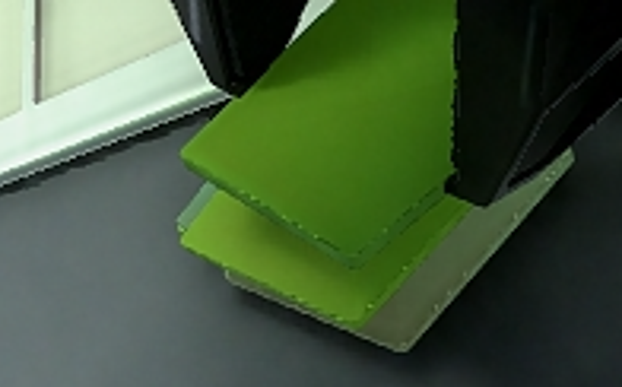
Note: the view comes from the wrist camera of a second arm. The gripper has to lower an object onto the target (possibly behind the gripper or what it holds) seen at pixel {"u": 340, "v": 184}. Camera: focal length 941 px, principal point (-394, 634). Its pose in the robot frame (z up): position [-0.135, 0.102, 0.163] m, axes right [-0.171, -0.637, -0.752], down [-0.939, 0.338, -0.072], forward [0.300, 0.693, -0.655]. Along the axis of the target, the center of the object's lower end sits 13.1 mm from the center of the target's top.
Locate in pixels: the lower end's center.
(370, 119)
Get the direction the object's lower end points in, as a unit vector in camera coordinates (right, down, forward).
[0.67, 0.21, 0.71]
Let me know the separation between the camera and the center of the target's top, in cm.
16.3 cm
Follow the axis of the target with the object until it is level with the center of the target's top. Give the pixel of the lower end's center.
(394, 165)
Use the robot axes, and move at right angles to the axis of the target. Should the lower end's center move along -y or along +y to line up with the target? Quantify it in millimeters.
5.2 mm +y
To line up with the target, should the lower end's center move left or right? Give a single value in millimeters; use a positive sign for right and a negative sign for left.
-5.1
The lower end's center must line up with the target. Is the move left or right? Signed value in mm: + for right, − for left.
-5.1
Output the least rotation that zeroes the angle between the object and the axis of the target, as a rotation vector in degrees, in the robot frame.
[-8, -6, 0]
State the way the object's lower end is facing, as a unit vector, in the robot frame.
[-0.10, 0.13, -0.99]
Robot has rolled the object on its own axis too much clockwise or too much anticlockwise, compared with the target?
clockwise
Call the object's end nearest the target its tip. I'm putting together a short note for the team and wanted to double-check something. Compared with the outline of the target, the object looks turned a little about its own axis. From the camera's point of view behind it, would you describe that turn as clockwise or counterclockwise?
Clockwise
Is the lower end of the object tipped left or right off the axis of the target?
Left
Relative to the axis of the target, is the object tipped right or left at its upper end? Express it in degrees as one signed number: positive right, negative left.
8
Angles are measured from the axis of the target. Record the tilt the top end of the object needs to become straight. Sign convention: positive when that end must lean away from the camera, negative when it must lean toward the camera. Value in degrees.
-5°
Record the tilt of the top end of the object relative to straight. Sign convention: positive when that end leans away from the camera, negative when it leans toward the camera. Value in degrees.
5°
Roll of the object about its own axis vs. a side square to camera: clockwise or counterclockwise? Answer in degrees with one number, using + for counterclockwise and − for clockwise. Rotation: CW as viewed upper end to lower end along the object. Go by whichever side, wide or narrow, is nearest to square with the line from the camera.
35
